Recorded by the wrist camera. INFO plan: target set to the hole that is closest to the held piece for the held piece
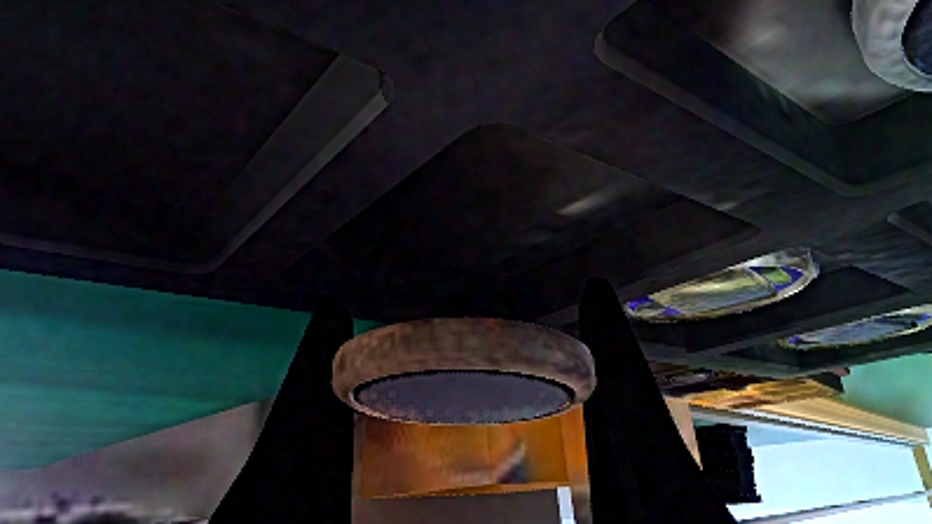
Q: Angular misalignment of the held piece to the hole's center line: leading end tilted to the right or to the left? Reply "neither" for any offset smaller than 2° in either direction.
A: Right
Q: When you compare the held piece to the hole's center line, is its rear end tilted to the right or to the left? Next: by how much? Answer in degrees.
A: Left, 4°
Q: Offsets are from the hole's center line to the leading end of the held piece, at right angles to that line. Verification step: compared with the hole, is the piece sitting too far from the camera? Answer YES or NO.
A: YES
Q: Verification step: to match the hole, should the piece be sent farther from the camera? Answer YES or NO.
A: NO
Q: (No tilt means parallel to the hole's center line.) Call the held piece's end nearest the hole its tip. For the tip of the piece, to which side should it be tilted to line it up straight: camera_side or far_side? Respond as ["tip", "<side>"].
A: ["tip", "camera_side"]
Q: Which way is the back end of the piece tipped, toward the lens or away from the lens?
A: Toward the lens
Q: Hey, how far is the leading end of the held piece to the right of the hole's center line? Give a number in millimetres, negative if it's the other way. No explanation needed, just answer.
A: -10.0
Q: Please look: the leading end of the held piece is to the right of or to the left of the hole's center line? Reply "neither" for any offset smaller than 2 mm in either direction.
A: Left
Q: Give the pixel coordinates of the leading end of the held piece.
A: x=461, y=355
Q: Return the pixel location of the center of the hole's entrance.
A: x=507, y=259
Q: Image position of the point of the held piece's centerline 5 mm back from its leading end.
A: x=461, y=383
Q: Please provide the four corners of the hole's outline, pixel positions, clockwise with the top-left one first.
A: x=266, y=285, x=488, y=117, x=768, y=231, x=515, y=325
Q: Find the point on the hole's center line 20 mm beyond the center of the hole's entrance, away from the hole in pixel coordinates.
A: x=520, y=368
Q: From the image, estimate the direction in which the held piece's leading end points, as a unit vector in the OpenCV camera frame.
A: [0.02, -0.92, 0.40]
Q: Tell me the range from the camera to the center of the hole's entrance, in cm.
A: 11.5 cm
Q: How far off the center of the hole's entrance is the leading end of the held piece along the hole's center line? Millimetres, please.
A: 15.9 mm
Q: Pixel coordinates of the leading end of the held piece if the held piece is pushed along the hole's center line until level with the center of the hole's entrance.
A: x=453, y=272
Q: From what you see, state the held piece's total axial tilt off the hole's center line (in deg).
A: 6°
